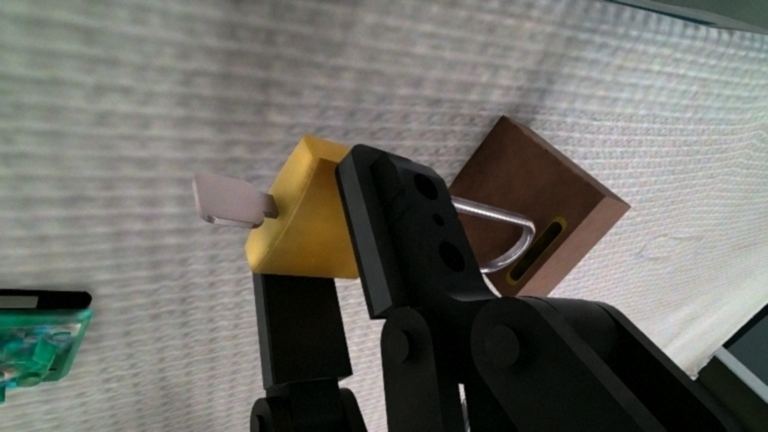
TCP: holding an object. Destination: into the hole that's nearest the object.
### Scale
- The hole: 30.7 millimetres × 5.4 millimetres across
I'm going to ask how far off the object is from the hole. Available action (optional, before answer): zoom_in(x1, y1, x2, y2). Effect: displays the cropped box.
zoom_in(230, 40, 620, 430)
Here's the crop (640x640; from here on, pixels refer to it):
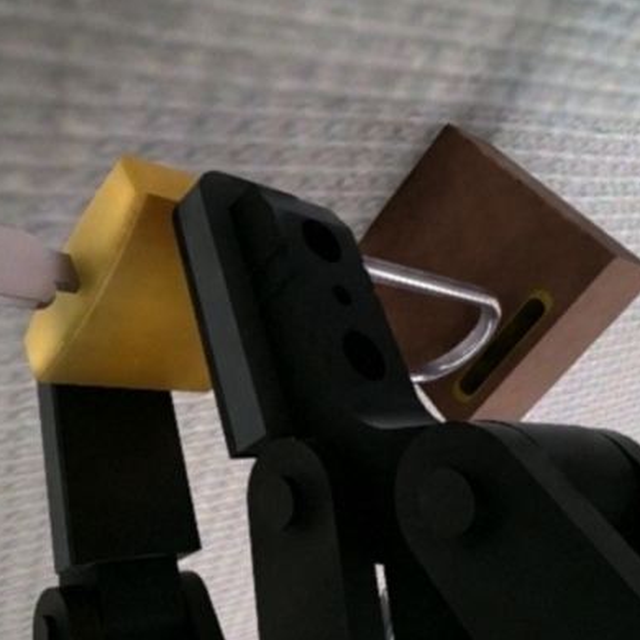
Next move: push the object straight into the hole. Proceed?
Not yet. Turn the object 3° counterclockwise, as seen from its rear end. Then push it straight in.
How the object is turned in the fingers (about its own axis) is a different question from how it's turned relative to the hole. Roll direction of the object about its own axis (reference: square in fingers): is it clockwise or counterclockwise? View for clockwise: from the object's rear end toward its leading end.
Counterclockwise
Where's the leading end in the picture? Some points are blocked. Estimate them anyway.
[479, 343]
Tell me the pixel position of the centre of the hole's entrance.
[500, 348]
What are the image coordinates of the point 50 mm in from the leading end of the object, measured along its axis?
[335, 318]
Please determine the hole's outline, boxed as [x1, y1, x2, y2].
[459, 299, 545, 394]
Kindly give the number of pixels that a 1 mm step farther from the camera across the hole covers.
3.7
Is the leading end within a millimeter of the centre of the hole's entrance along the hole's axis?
No
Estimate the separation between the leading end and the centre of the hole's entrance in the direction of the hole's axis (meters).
0.0091 m
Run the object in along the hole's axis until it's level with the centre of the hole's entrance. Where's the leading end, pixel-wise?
[500, 347]
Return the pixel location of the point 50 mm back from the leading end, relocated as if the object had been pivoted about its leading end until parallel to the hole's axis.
[332, 315]
